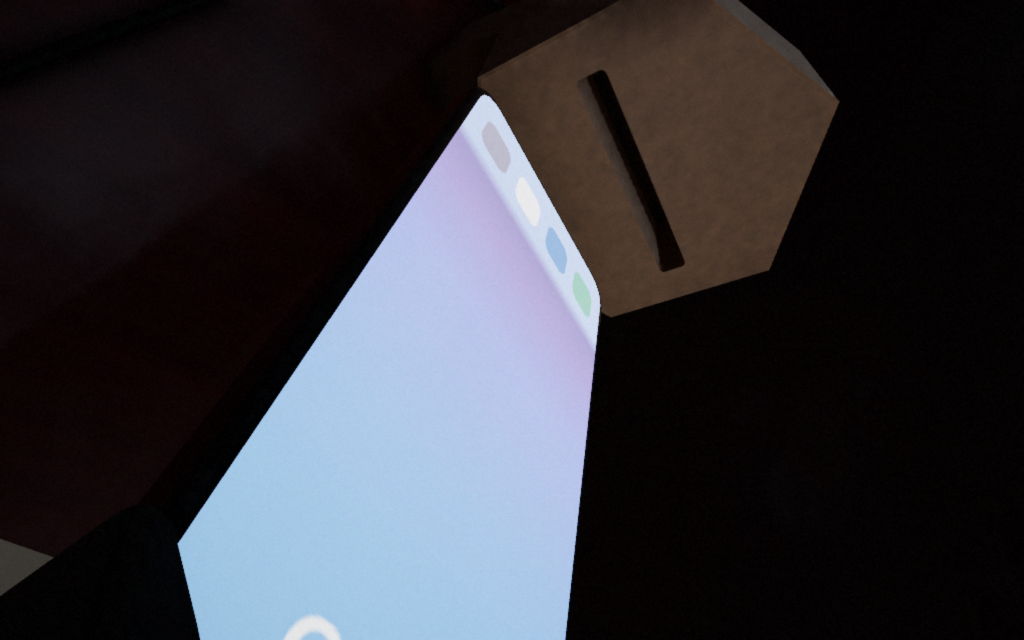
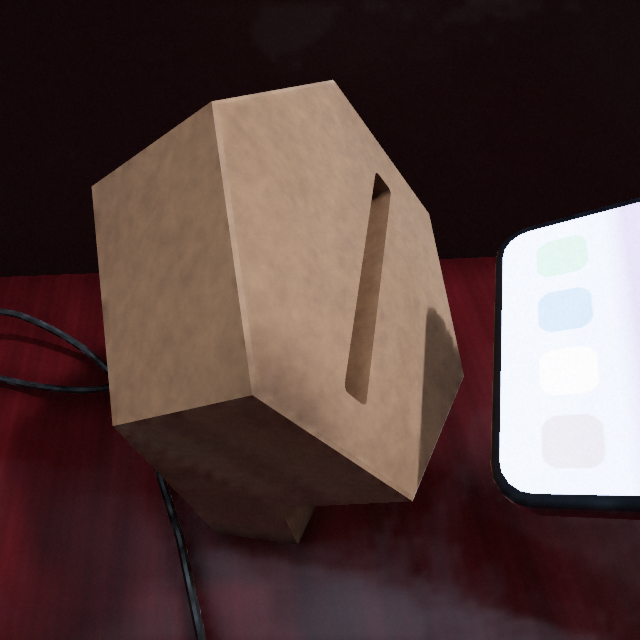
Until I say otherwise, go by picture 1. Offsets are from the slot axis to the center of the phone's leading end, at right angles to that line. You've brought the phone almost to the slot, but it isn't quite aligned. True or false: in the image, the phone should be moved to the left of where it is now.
False
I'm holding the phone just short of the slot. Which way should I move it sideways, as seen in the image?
Right.
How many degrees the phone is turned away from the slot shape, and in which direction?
2° counterclockwise
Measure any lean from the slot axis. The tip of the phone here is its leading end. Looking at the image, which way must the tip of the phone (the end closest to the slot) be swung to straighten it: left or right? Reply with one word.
left
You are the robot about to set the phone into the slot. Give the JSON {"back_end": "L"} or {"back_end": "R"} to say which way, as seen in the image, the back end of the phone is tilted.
{"back_end": "L"}
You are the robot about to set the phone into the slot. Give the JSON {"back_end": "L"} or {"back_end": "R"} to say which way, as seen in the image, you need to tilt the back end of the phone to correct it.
{"back_end": "R"}
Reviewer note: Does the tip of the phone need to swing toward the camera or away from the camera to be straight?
The tip needs to swing 3° toward the camera.
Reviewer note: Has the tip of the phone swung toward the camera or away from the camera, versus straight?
The tip has swung 3° away from the camera.
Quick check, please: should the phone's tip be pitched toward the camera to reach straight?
Yes
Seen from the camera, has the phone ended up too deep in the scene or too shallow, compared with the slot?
Too shallow
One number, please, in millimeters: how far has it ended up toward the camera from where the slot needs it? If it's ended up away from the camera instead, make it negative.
+6.9 mm
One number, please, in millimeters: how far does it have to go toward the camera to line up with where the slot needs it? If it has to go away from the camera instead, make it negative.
-6.9 mm
